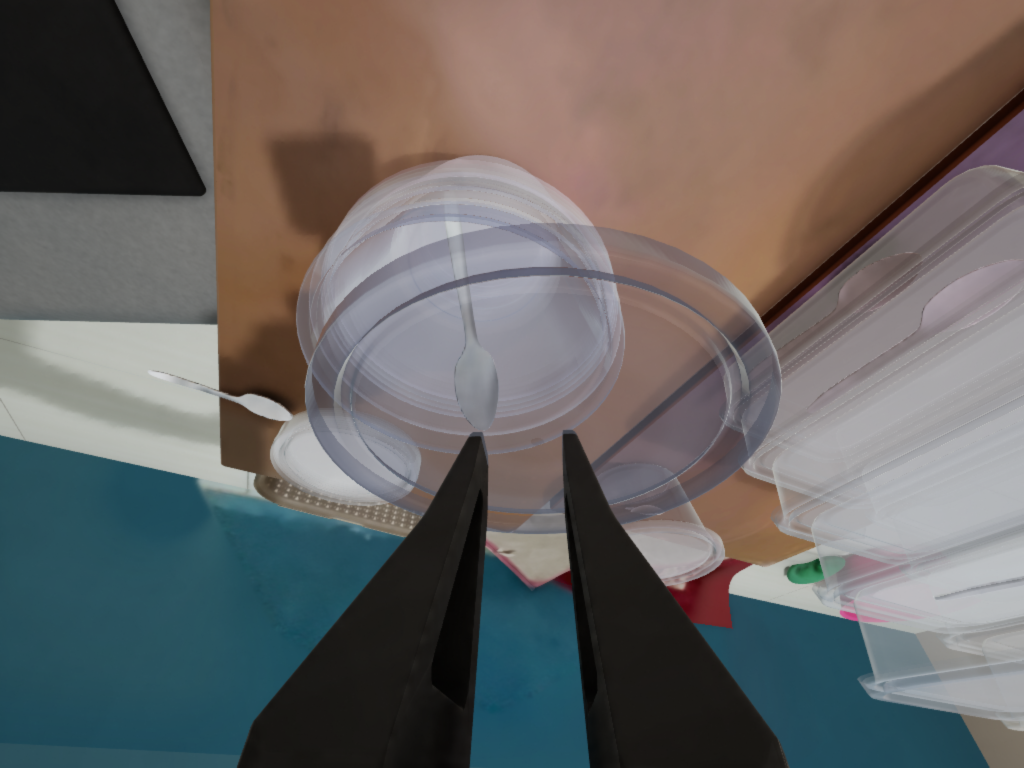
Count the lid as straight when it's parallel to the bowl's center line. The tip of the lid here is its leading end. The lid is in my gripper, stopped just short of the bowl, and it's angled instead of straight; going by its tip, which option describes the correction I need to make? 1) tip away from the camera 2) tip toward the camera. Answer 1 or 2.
1
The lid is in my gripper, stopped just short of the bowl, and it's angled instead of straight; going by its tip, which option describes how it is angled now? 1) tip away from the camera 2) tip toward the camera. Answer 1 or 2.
2
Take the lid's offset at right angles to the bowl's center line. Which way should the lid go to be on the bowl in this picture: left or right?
left
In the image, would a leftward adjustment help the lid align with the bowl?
Yes
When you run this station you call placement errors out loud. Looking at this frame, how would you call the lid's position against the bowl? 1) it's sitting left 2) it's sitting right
2
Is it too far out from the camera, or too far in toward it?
Too far in toward the camera, 16.1 mm.
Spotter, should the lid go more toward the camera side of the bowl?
No
